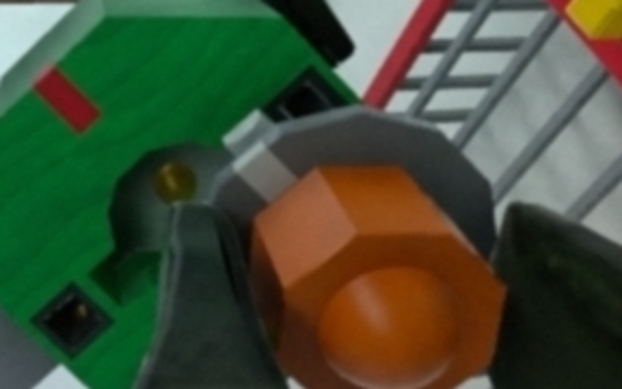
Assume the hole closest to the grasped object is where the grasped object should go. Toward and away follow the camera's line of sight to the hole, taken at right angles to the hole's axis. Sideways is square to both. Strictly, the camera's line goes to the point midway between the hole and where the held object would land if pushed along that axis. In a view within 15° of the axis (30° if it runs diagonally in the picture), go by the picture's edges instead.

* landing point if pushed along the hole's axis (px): [301, 178]
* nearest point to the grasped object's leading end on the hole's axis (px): [193, 235]
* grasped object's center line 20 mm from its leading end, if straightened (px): [355, 249]
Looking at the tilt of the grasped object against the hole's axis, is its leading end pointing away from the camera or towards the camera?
towards
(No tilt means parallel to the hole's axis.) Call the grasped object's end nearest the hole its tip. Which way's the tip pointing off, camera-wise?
Toward the camera.
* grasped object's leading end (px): [313, 194]
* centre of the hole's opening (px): [187, 218]
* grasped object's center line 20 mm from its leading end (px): [356, 269]
